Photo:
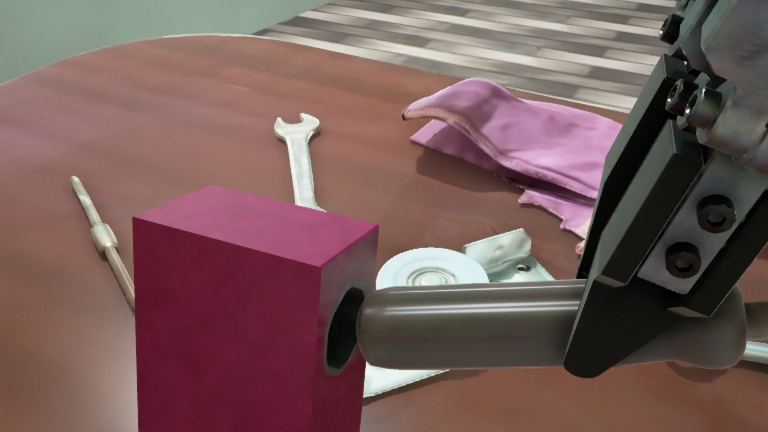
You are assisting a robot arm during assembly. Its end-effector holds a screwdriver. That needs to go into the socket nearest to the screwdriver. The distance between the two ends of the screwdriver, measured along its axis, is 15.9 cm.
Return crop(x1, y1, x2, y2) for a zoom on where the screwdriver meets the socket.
crop(260, 112, 580, 432)
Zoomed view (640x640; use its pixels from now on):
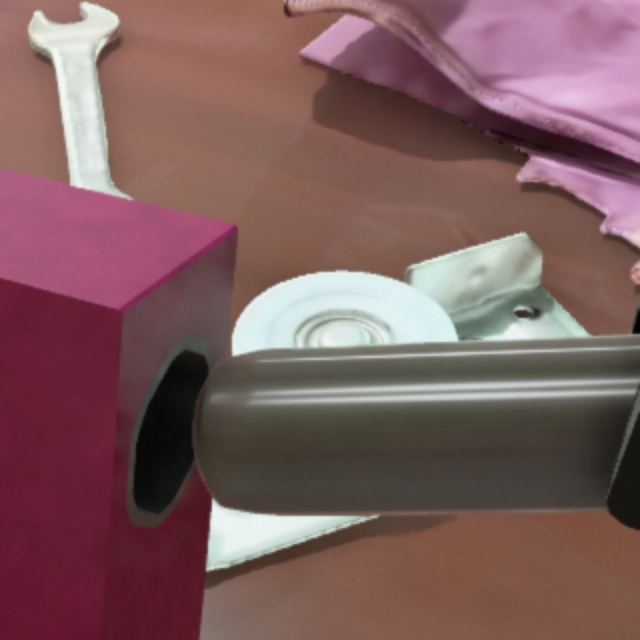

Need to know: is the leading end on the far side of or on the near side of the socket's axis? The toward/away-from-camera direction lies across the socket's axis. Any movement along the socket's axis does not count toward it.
near side

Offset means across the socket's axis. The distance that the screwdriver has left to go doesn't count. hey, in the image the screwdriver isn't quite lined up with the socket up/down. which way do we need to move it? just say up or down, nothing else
down

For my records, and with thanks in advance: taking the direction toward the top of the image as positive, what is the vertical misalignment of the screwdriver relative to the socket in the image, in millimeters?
+0.9 mm

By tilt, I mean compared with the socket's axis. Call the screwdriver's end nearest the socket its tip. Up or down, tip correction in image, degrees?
Up 16°

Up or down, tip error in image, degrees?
Down 16°

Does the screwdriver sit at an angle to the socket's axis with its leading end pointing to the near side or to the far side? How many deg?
4 degrees to the far side

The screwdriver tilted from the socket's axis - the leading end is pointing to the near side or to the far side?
far side

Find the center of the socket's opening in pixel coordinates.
[172, 432]

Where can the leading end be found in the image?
[209, 434]

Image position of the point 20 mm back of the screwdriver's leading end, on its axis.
[364, 430]

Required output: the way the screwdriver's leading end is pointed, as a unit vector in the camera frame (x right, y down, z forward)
[-0.93, 0.08, 0.35]

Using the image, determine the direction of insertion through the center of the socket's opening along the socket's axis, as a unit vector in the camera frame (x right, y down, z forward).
[-0.91, -0.21, 0.34]

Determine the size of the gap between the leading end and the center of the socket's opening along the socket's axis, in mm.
6.1

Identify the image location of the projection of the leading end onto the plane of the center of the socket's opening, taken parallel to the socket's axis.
[164, 421]

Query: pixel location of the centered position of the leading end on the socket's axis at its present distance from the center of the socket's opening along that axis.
[216, 445]

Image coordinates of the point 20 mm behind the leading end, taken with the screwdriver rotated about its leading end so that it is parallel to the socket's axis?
[361, 480]
